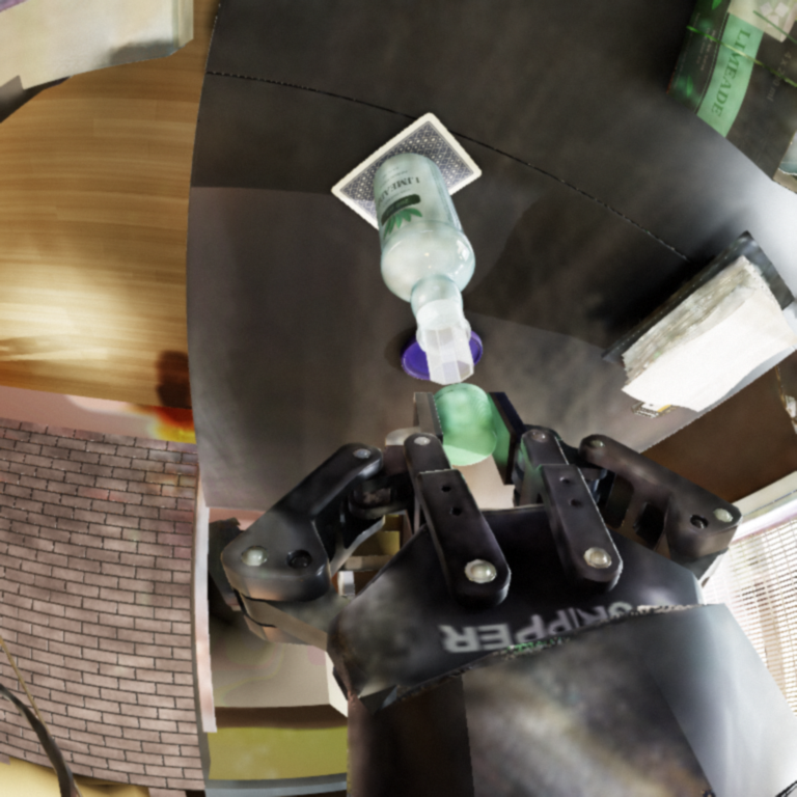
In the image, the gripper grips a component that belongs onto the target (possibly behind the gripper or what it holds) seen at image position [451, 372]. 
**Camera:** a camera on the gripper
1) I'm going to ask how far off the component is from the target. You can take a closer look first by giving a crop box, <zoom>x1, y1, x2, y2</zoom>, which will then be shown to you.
<zoom>380, 340, 540, 500</zoom>
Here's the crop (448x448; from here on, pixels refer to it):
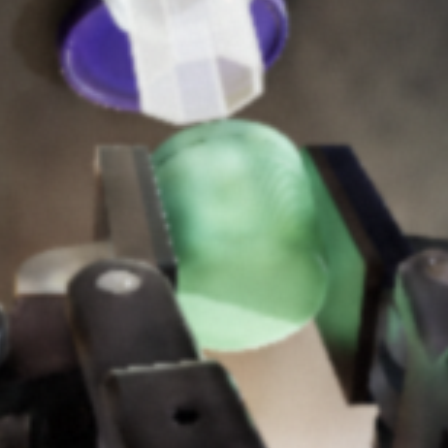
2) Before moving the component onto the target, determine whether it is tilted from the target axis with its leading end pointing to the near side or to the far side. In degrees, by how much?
far side, 18 degrees
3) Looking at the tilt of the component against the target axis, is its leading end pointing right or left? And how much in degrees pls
0 degrees
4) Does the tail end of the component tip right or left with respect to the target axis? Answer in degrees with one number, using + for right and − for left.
0
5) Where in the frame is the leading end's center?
(220, 182)
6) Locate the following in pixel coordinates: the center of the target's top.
(201, 89)
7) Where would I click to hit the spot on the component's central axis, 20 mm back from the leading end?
(240, 283)
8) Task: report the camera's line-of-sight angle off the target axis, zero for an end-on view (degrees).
58 degrees
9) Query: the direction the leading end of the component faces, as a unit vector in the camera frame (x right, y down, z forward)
[-0.03, -0.68, 0.73]
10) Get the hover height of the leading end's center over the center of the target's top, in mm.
15 mm
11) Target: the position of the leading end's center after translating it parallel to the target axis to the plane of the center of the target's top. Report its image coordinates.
(203, 95)
